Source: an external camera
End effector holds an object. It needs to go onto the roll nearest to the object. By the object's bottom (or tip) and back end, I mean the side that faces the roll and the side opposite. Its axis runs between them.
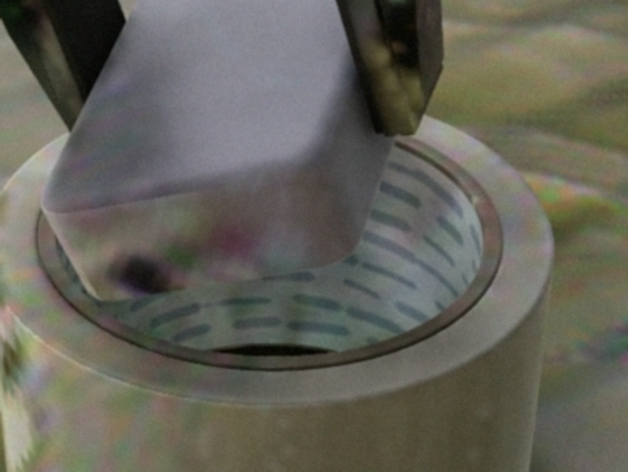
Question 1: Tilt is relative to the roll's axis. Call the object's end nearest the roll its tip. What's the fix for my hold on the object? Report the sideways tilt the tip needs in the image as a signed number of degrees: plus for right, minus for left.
-18°
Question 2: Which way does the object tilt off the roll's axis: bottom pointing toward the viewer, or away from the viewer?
away
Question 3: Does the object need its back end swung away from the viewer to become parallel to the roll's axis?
yes
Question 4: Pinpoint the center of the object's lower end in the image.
x=272, y=152
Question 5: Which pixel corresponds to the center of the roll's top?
x=272, y=225
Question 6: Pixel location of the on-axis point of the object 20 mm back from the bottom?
x=233, y=62
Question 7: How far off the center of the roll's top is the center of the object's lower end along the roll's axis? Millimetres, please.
15 mm
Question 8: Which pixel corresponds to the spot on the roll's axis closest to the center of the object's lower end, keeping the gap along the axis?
x=273, y=150
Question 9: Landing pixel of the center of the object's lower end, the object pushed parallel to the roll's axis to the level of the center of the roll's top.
x=271, y=227
